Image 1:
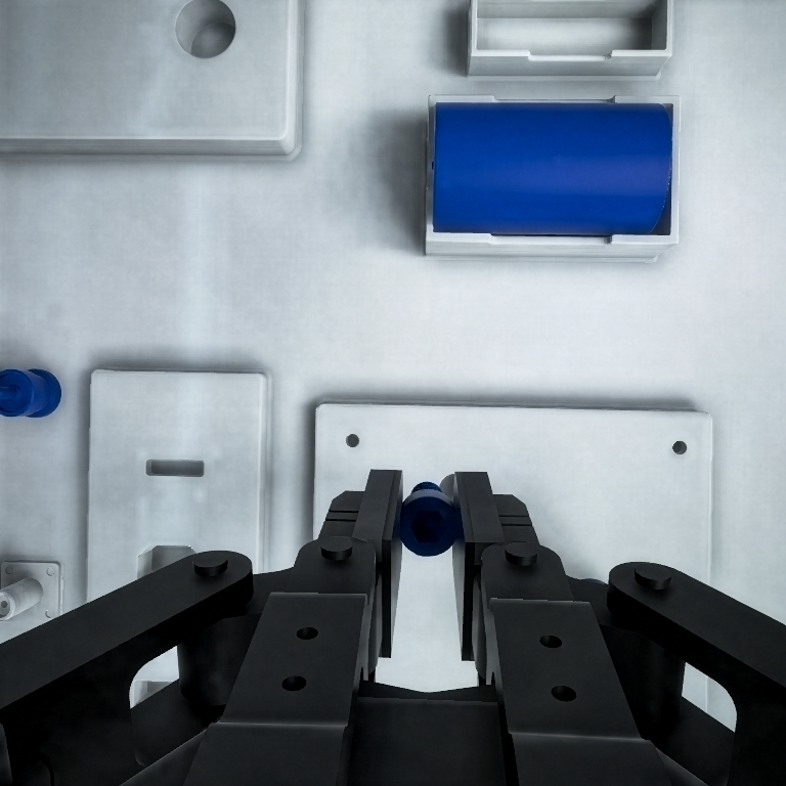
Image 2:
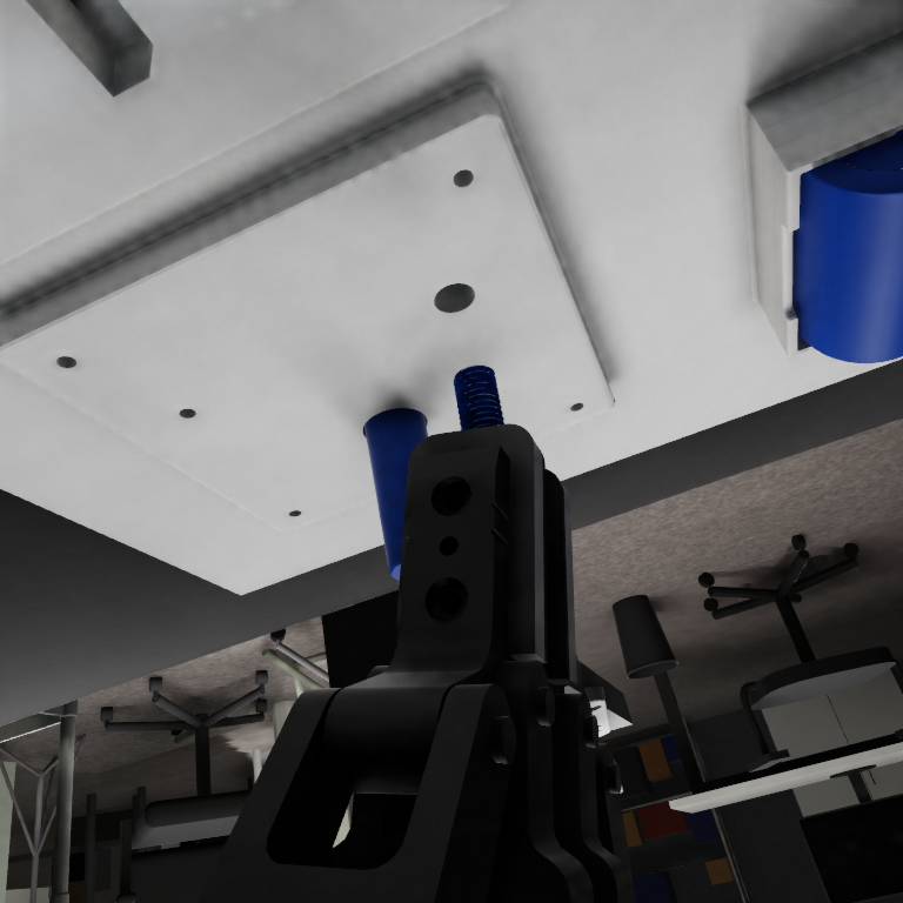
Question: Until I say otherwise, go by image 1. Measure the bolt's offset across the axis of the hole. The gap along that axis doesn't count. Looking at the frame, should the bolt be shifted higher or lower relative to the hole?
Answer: Lower

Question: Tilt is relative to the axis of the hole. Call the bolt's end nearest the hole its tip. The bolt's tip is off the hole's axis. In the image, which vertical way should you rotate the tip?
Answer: Down

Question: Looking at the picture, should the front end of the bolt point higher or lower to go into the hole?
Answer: lower

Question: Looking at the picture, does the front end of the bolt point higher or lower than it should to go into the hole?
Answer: higher

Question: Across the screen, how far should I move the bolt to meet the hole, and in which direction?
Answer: 7.9 mm to the right

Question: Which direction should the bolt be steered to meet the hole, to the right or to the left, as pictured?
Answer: It should be steered to the right.

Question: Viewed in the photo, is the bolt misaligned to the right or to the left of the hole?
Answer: Left
